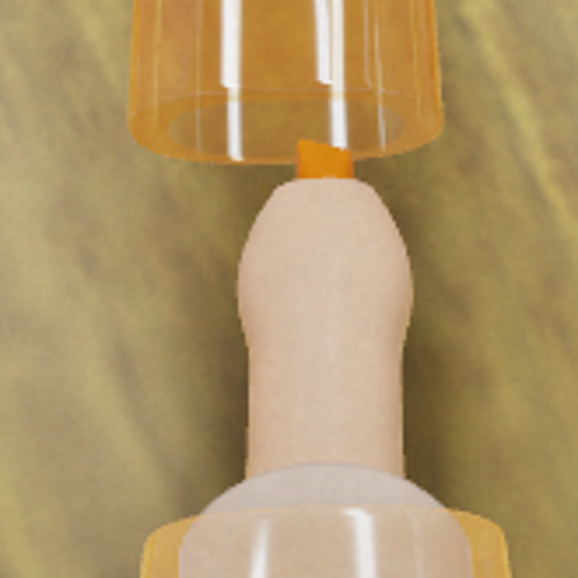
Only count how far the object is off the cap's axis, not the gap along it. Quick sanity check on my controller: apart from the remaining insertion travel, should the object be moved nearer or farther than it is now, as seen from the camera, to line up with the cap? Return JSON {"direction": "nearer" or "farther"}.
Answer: {"direction": "farther"}
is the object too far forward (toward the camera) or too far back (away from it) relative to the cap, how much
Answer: too far forward, 4.0 mm
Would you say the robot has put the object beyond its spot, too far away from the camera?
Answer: No
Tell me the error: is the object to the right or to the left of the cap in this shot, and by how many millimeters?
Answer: To the right, 3.0 millimeters
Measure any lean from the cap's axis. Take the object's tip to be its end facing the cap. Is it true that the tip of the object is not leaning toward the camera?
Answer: Yes
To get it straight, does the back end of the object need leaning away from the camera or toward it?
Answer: Away from the camera
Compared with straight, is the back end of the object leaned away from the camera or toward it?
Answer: Toward the camera
